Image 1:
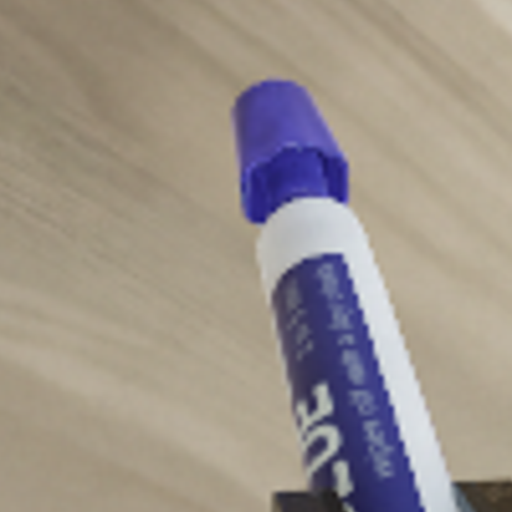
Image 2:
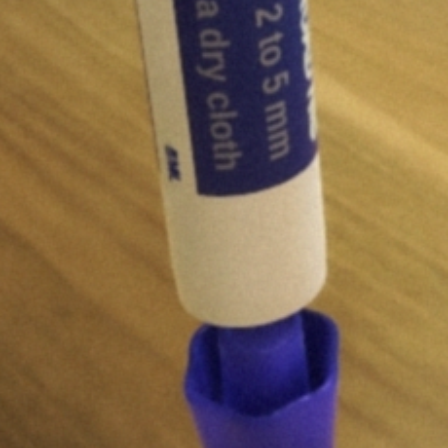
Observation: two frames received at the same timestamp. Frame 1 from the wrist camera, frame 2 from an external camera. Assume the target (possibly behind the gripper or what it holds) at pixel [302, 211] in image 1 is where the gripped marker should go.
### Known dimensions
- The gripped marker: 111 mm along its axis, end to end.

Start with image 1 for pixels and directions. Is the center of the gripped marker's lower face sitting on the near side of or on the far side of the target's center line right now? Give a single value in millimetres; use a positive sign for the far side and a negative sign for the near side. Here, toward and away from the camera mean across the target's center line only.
+0.3
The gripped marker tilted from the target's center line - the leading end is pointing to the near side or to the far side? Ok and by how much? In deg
Far side, 9.4°
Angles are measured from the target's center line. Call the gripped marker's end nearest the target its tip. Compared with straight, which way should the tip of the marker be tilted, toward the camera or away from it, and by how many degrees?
Toward the camera, 9.4°
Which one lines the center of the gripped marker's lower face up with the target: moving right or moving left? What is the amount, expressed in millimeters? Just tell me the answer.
Right, 0.2 mm
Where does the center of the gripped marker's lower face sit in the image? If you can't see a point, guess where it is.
(310, 243)
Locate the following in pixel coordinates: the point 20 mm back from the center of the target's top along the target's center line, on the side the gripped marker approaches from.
(325, 291)
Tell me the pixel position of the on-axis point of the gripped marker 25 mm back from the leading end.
(335, 330)
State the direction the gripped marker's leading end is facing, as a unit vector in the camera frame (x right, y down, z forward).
[-0.01, -0.58, 0.81]
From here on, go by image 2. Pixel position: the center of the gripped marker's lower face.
(253, 280)
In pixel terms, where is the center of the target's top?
(259, 324)
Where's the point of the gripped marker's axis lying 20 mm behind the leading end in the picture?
(237, 134)
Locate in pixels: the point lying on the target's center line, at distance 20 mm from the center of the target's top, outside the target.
(246, 201)
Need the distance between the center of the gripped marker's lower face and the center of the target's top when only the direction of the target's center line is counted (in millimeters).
7.8 mm
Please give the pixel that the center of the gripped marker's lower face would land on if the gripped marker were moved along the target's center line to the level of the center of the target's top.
(258, 326)
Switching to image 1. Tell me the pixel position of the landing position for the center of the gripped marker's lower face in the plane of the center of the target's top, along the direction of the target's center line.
(301, 213)
